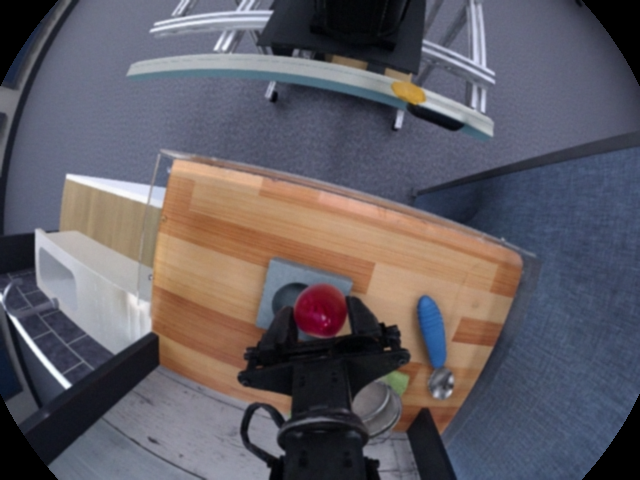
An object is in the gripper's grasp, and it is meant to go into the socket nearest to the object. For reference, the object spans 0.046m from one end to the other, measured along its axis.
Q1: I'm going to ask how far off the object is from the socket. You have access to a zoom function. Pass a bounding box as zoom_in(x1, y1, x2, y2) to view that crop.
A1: zoom_in(250, 190, 440, 380)
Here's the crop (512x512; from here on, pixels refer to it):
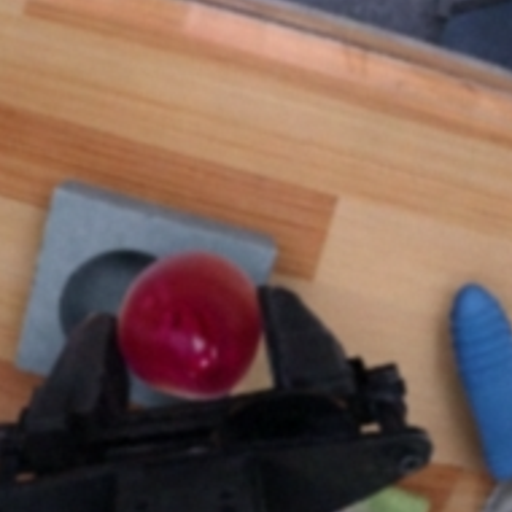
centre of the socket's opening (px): (125, 314)
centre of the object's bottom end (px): (192, 317)
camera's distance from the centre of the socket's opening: 21.0 cm
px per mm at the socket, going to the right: 3.2
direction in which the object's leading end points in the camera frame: [0.03, 0.01, 1.00]
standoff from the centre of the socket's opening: 5.5 mm
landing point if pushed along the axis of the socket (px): (192, 311)
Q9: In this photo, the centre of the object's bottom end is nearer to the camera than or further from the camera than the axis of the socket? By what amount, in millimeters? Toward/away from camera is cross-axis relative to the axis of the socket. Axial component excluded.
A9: nearer, 6.7 mm
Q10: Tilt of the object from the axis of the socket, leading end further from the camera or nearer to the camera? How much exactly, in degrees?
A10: further, 6°
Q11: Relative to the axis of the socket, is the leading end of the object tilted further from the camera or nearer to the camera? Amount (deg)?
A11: further, 6°
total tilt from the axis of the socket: 6°
